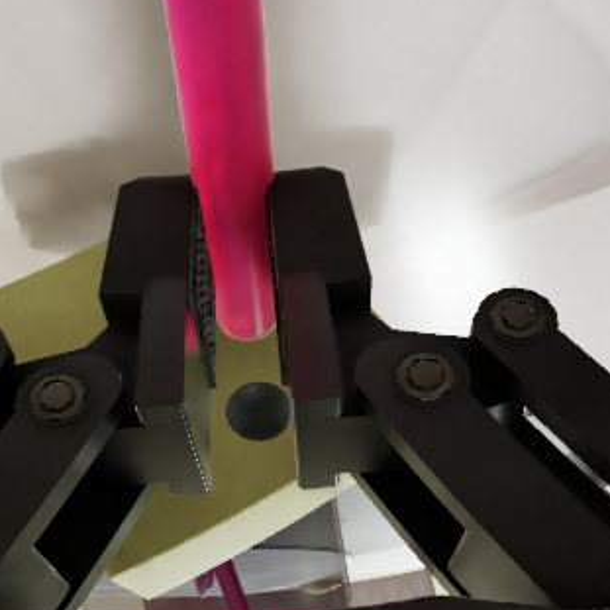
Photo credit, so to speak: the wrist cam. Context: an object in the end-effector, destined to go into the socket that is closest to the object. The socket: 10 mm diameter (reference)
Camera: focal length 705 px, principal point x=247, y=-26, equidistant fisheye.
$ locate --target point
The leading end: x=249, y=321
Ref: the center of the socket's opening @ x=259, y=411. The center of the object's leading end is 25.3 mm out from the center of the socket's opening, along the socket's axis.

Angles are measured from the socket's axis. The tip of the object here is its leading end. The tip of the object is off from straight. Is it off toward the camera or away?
toward
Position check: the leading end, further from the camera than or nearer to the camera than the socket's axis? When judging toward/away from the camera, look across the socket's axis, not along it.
Further
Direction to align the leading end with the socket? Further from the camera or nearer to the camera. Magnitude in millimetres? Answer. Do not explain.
Nearer, 4 mm
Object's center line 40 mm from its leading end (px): x=223, y=95
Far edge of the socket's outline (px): x=255, y=384
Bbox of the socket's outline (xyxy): [228, 384, 290, 438]
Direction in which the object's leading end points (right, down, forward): [0.06, 0.88, 0.48]
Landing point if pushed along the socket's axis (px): x=258, y=389
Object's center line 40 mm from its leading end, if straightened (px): x=224, y=120
